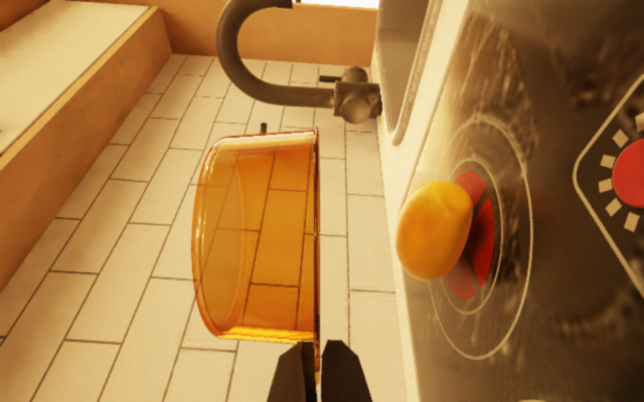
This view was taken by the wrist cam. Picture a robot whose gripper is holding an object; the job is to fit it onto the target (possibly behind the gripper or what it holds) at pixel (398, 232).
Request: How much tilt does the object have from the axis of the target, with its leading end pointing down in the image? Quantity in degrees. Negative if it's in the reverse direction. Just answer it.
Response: -4
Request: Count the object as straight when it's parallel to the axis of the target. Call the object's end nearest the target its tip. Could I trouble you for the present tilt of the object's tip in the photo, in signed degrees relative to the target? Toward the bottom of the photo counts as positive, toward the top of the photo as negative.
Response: -4°
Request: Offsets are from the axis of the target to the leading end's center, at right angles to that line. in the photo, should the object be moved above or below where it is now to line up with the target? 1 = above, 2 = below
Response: 1
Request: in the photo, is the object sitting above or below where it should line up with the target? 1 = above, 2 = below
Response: 2
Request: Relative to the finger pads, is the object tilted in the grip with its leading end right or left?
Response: Right
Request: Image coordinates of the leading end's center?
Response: [318, 234]
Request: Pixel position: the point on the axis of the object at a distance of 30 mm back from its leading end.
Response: [243, 234]
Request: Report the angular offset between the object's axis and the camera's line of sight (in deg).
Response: 89°
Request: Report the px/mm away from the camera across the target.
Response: 0.6
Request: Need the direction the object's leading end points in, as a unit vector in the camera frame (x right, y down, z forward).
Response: [1.00, 0.00, 0.02]
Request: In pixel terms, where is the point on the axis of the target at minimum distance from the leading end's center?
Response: [318, 227]
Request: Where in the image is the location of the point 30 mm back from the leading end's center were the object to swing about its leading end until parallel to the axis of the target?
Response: [244, 229]
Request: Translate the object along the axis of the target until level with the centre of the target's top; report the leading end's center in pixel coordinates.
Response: [396, 239]
